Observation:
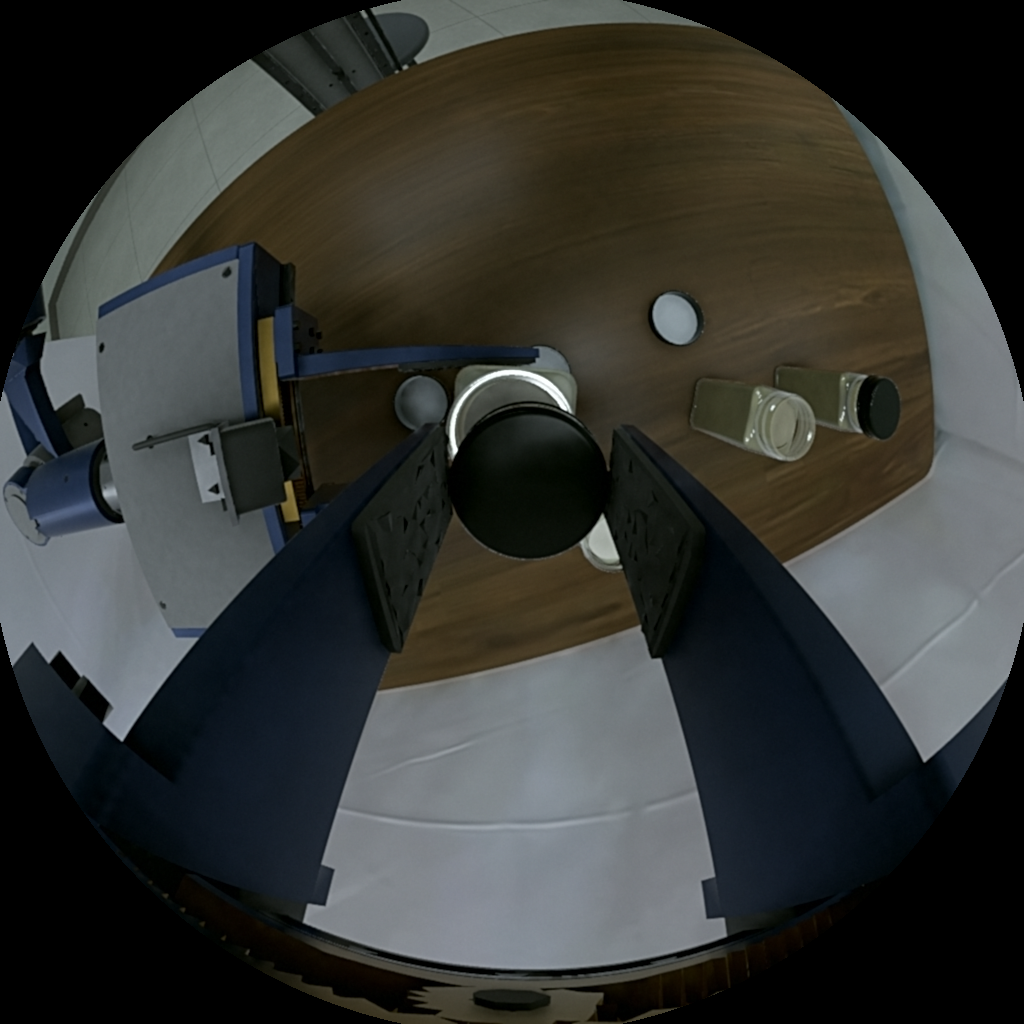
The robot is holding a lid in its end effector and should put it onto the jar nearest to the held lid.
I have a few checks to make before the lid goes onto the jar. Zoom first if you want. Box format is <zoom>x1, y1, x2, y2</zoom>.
<zoom>350, 250, 660, 560</zoom>
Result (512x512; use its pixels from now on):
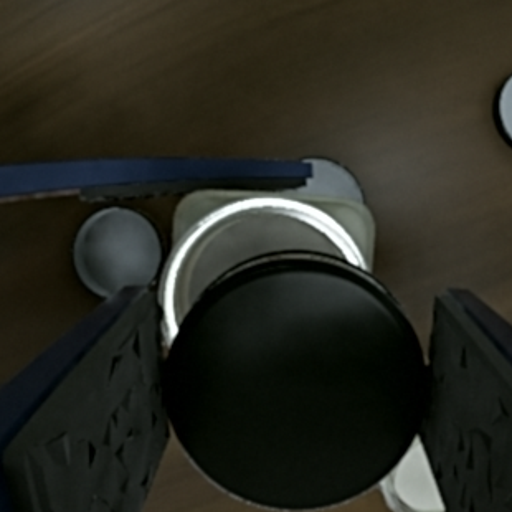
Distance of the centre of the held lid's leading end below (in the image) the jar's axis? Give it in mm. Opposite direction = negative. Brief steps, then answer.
Leading end at (296, 373), jar at (264, 308)
Gap along the axis ≈ 2.9 mm
Pushed straight on, it lands at (296, 368)
Its miss has a component of 59.4 px toward the bottom of the picture
Scale that way ≈ 5.74 px/mm
Offset = 59.4 / 5.74 = 10.3 mm
Answer: +10.3
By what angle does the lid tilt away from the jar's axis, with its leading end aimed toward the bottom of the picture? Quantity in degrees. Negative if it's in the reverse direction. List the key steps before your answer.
Leading end at (296, 373)
10 mm back along its center line: (295, 389)
If it were straight, that would be at (296, 390)
The difference has a component of 1.0 px toward the top of the picture
At about 6.3 px/mm, that's 1.0 / 6.3 = 0.2 mm
Its tail end leans asin(0.2 / 10) = 1° that way, so its leading end points toward the bottom of the picture
Answer: +1
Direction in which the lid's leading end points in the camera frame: [0.06, -0.35, 0.94]
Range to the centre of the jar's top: 10.1 cm
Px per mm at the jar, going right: 6.0
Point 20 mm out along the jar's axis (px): (255, 332)
